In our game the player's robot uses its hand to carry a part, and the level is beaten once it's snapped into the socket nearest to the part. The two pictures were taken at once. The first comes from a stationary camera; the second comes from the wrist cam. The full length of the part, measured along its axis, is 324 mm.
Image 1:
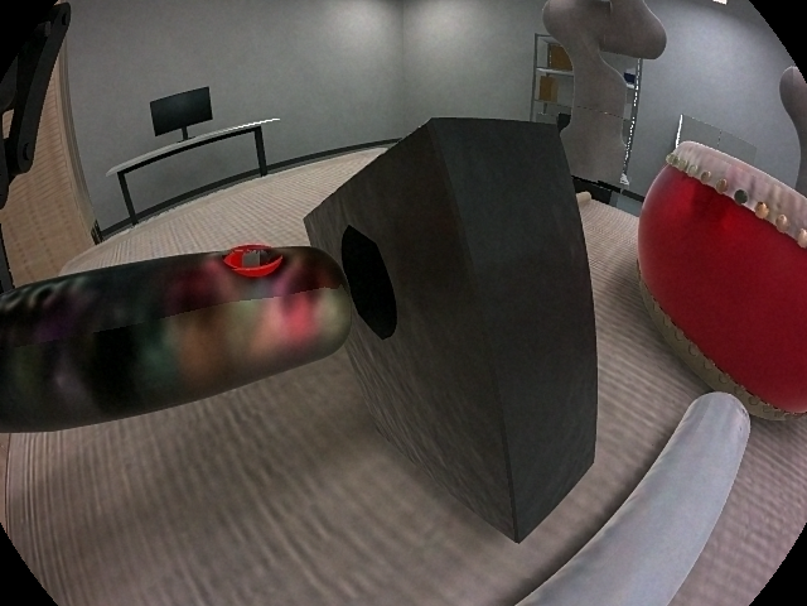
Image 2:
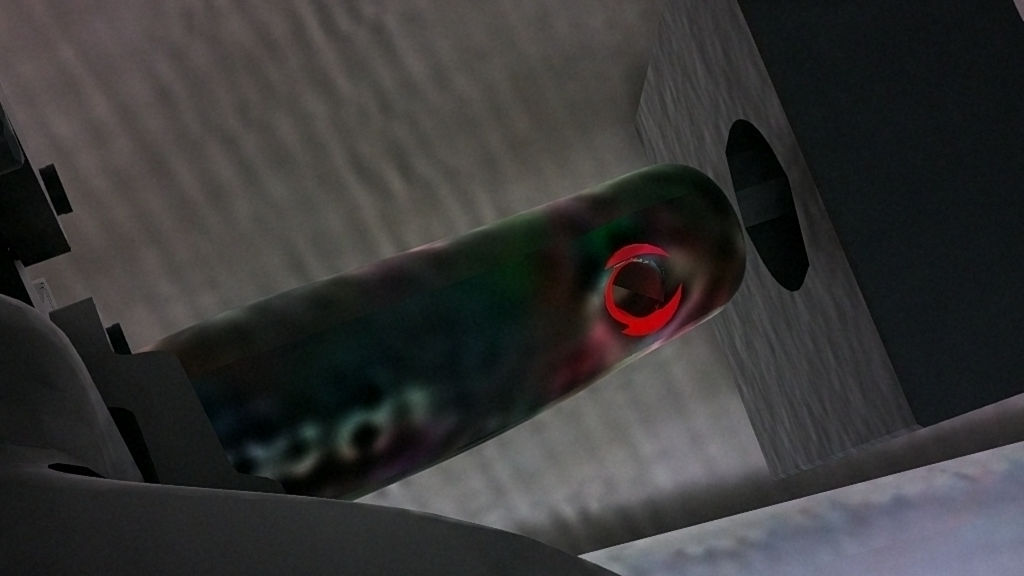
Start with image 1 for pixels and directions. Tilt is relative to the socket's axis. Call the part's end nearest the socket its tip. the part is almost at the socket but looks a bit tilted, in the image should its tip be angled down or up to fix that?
its tip should be angled up.
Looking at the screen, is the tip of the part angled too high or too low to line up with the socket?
Too low
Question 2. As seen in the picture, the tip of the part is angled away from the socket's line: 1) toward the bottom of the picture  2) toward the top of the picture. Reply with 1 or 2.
1
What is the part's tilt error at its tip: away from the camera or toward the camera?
The tip is off by 8.5° away from the camera.
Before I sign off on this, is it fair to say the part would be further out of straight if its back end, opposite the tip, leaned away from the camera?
No
